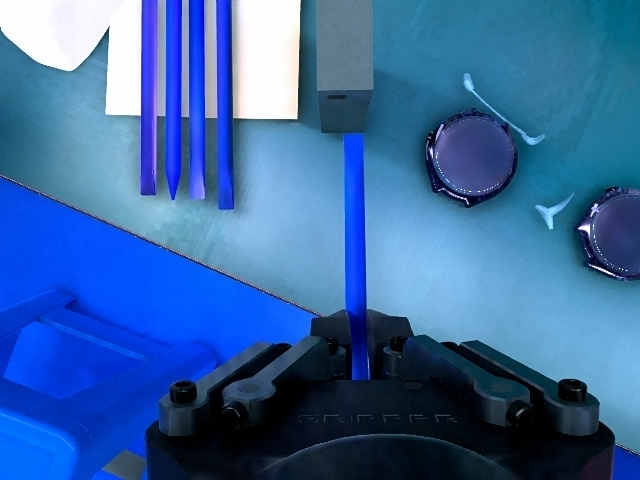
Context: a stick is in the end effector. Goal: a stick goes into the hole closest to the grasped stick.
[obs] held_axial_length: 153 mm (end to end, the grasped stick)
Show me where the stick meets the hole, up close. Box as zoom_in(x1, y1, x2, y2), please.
zoom_in(250, 70, 400, 220)
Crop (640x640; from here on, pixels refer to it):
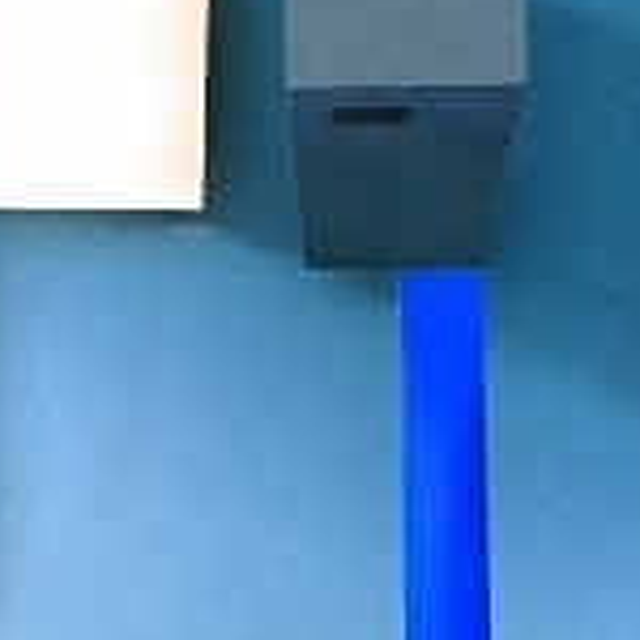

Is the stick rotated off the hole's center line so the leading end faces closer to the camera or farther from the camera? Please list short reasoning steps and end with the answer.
If it were straight, the stick would be seen about 78° from end-on
It's seen about 64° from end-on
Its tail end leans 78 - 64 = 14° closer to the camera, so its leading end points farther from the camera
So: farther

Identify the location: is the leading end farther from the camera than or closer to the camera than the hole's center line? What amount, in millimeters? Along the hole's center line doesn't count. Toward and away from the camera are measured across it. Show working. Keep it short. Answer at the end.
Leading end at (442, 274), hole at (368, 116)
Gap along the axis ≈ 15.9 mm
Pushed straight in, it lands at (440, 116)
Its miss has a component of 1.4 px farther from the camera
Scale that way ≈ 2.8 px/mm
Offset = 1.4 / 2.8 = 0.5 mm
So: farther, 0.5 mm

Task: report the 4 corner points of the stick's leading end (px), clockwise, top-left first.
(399, 273), (484, 271), (484, 276), (400, 278)

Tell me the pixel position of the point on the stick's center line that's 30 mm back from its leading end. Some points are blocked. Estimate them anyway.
(446, 561)

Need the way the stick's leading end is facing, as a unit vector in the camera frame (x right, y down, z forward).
[0.00, -0.96, 0.27]

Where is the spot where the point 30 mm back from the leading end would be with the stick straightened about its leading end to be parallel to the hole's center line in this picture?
(445, 576)

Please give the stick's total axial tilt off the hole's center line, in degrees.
13°
